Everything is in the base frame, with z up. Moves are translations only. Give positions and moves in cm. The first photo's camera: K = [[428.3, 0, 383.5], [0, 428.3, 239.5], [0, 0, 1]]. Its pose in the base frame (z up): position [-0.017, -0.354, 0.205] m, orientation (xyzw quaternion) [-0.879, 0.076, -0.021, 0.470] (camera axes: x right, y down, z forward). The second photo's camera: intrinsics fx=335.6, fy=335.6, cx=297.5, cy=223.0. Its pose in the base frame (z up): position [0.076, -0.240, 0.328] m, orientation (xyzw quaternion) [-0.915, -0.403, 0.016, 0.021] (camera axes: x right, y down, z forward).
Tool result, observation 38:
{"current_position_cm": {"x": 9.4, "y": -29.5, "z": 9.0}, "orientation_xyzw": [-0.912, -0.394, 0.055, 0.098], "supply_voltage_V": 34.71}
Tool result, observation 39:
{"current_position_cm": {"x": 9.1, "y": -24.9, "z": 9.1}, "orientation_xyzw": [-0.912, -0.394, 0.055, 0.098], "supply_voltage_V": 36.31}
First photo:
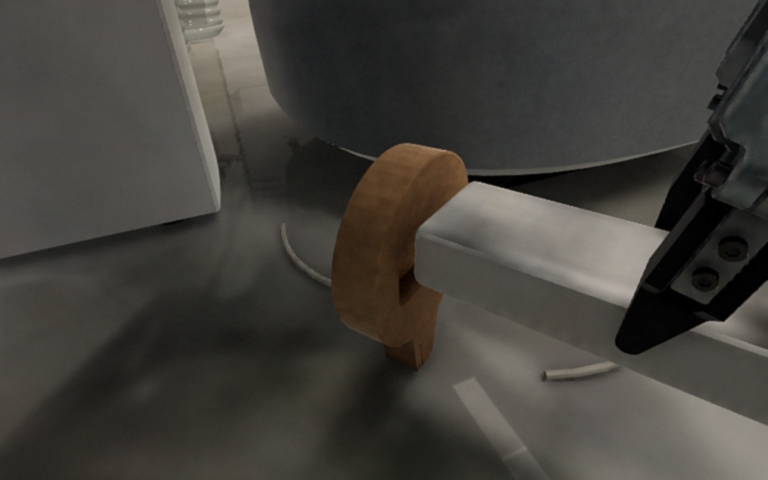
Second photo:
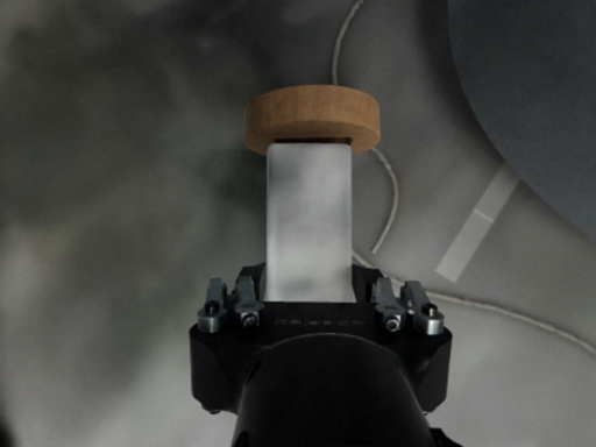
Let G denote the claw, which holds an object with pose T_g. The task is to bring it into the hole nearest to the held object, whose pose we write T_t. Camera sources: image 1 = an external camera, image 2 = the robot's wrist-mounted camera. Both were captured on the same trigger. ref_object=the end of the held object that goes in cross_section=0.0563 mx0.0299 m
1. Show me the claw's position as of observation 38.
{"x": 9.4, "y": -29.5, "z": 9.0}
